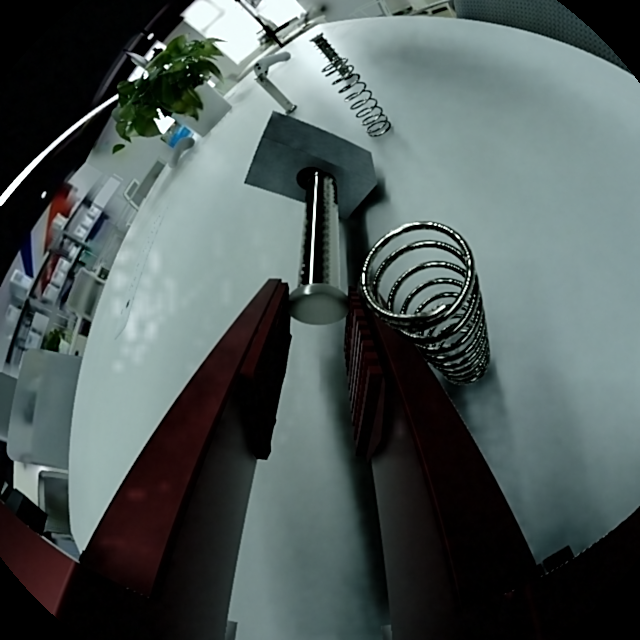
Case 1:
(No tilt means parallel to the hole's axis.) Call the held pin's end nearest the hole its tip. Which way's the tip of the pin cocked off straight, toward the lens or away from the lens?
Away
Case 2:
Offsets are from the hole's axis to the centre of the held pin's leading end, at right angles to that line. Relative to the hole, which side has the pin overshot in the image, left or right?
Right
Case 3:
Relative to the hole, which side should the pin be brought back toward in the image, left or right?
Left
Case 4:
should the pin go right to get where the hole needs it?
no
